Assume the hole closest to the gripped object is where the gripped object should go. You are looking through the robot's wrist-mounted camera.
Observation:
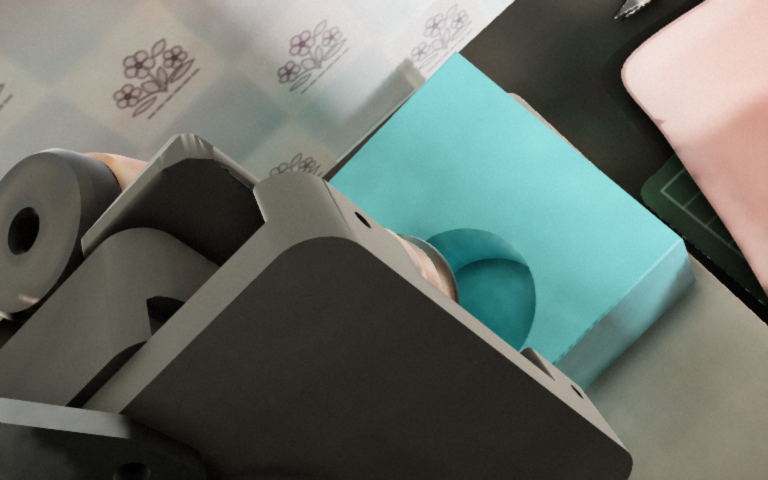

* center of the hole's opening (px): (455,306)
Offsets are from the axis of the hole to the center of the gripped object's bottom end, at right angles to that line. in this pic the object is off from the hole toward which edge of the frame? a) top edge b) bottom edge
b
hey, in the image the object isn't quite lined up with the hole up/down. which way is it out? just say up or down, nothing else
down
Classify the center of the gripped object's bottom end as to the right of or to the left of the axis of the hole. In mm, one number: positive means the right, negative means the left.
-17.5
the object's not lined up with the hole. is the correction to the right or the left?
to the right
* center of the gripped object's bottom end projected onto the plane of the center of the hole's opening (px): (401,319)
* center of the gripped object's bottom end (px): (391,313)
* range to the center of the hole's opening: 25.6 cm
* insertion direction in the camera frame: [0.40, 0.30, 0.87]
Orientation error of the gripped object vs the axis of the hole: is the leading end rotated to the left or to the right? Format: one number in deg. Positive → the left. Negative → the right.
-8.9
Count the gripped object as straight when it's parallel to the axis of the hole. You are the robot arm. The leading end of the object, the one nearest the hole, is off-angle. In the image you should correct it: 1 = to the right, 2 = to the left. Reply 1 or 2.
2
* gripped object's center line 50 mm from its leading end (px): (285,289)
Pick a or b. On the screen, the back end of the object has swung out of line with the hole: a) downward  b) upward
a
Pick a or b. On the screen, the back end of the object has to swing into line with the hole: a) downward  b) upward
b
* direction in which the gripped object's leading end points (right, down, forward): [0.54, 0.19, 0.82]
